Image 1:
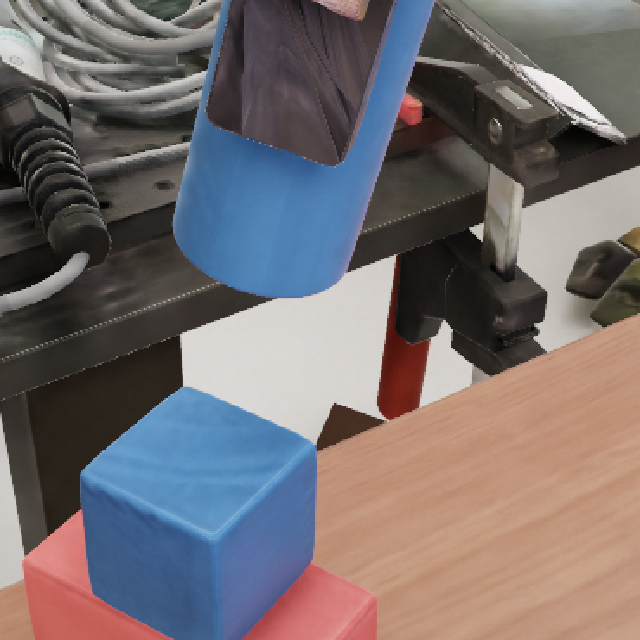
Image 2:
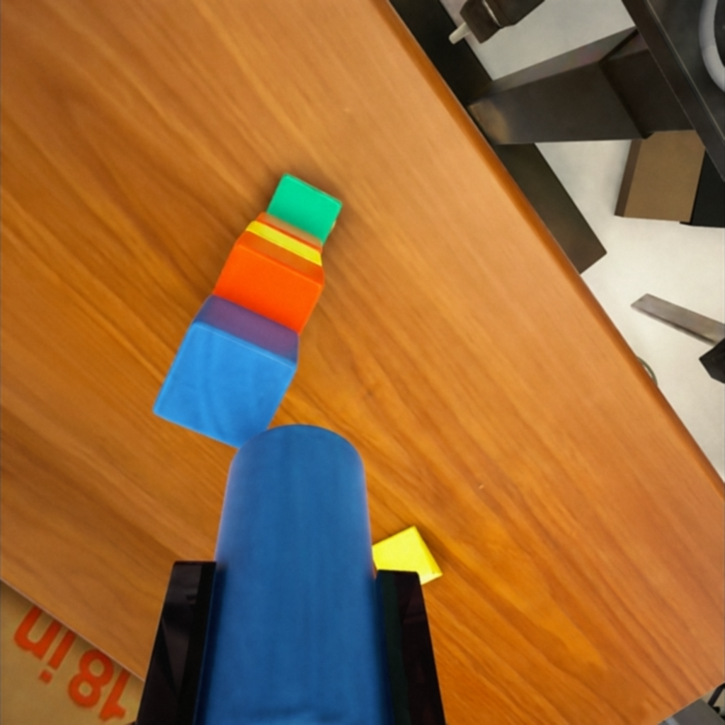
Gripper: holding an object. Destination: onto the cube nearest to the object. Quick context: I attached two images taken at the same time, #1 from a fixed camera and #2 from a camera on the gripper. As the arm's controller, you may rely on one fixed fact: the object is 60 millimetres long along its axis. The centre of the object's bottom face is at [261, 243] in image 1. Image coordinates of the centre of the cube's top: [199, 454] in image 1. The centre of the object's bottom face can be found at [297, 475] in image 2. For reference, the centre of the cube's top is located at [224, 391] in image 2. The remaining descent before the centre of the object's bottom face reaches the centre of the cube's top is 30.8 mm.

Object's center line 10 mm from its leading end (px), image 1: [274, 195]
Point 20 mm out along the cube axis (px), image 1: [194, 361]
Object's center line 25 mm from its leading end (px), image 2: [294, 568]
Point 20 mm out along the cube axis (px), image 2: [212, 424]
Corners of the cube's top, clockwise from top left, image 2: [191, 318], [299, 366], [253, 457], [148, 415]
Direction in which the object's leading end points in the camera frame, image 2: [-0.07, -0.54, 0.84]
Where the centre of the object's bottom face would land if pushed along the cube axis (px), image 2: [299, 416]
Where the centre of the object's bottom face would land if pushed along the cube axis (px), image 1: [263, 387]

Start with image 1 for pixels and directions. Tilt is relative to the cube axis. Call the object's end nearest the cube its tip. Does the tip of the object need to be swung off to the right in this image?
Yes.

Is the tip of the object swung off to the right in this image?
No.

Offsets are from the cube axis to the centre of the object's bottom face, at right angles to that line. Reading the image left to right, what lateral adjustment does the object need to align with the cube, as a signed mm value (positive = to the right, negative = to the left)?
-11.4 mm

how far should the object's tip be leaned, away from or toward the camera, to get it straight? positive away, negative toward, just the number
-3°

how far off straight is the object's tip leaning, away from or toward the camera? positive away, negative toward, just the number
+3°

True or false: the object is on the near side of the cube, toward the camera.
False
